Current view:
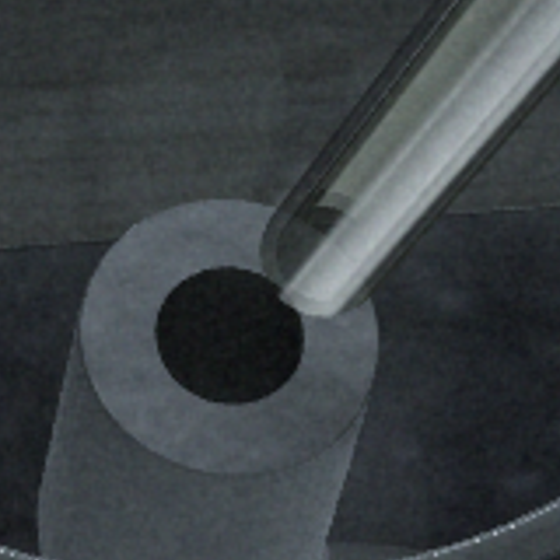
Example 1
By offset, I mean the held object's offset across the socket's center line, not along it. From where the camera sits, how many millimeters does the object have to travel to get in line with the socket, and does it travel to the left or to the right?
5.5 mm, to the left
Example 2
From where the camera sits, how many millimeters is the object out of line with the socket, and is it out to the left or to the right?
5.5 mm, to the right
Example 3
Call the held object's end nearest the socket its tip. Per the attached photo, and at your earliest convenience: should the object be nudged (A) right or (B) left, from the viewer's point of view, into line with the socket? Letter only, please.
B
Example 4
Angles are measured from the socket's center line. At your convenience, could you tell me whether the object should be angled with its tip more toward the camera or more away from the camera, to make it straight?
Toward
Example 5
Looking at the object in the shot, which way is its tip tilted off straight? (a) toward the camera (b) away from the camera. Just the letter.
b
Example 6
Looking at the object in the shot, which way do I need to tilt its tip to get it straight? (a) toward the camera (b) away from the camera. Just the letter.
a
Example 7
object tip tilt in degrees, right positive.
-5
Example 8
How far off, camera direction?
5.1 mm too far from the camera.
